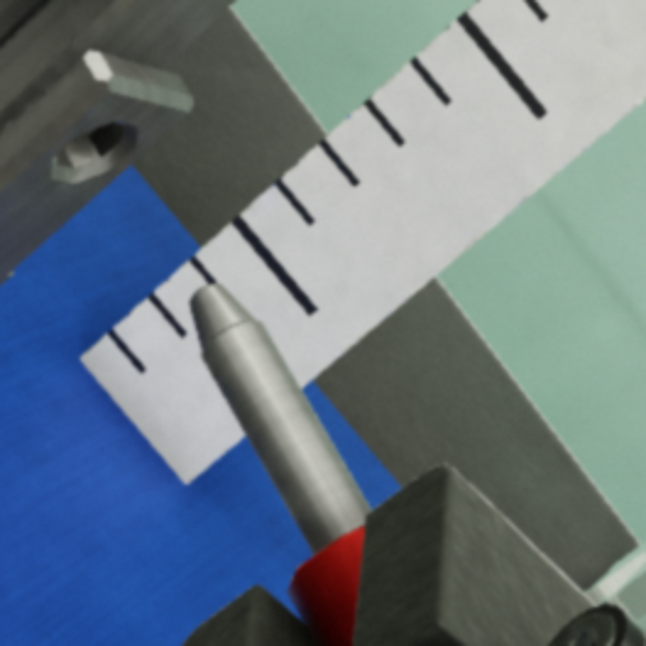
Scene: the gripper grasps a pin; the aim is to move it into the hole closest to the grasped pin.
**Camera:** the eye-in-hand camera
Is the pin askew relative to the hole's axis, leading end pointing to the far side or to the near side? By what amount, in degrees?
Near side, 0.4 degrees
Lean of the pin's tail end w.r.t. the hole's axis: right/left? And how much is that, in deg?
Left, 0.6 degrees
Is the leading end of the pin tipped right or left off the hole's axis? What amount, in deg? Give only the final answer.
Right, 0.6 degrees
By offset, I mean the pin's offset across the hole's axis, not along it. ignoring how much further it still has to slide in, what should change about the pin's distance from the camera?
make it farther
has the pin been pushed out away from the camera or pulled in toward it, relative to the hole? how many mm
pulled in toward the camera, 3.0 mm
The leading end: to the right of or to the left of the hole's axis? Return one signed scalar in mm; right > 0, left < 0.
1.7
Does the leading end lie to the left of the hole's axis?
No
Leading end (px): (204, 291)
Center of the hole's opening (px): (94, 151)
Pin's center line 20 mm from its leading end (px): (340, 527)
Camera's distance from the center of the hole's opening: 14.6 cm
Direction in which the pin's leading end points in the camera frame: [-0.50, -0.83, 0.22]
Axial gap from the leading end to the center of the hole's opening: 15.2 mm
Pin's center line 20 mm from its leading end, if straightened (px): (342, 525)
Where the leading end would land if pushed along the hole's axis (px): (105, 124)
